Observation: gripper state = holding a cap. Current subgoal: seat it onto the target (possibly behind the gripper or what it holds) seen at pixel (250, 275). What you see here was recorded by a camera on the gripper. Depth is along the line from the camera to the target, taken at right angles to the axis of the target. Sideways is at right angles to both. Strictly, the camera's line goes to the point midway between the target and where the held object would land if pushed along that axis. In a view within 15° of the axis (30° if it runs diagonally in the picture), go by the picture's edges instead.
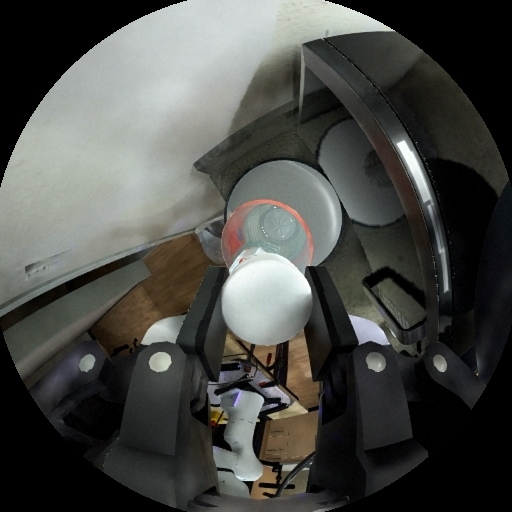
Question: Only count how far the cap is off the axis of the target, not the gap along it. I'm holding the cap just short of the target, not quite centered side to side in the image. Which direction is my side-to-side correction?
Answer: Leftward.
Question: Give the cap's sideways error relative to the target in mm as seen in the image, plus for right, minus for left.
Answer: +9.3 mm
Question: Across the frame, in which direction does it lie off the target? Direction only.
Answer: right
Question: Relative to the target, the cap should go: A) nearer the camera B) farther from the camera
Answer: B
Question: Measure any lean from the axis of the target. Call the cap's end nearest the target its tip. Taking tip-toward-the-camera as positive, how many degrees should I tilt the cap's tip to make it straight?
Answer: 12.3 degrees
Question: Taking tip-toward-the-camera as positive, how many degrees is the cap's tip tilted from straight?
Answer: -12.3 degrees
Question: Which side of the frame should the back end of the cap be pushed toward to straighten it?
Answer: Left
